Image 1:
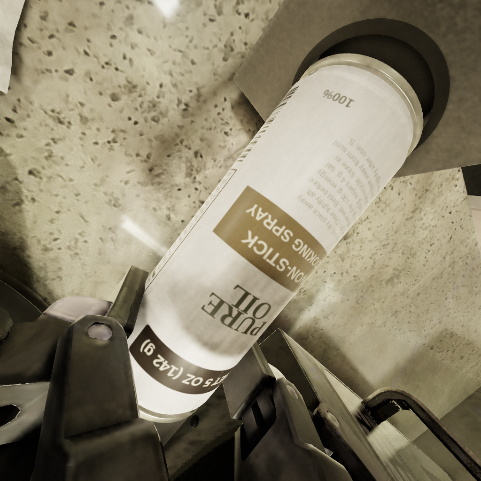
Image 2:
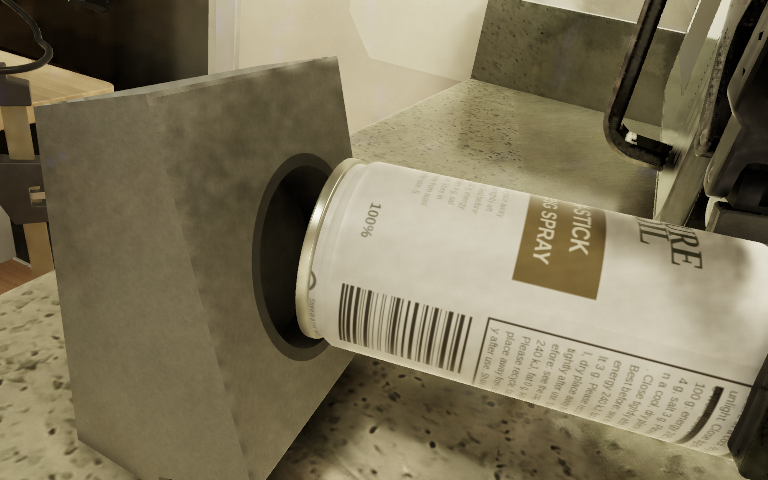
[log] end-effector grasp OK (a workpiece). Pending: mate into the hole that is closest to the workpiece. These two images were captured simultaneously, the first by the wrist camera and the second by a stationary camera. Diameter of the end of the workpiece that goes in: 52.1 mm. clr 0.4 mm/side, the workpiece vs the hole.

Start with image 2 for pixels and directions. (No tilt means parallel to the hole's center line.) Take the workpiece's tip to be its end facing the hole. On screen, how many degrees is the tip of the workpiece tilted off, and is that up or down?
13°, up
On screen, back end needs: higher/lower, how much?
Higher, 13°
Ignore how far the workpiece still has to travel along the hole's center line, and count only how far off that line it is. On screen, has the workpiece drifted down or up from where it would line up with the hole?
Up
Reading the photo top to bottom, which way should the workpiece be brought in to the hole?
Toward the bottom
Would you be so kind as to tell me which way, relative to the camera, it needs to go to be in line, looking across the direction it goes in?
Away from the camera
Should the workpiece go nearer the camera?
No
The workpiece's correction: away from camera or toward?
Away from the camera.
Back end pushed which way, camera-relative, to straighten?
Toward the camera.
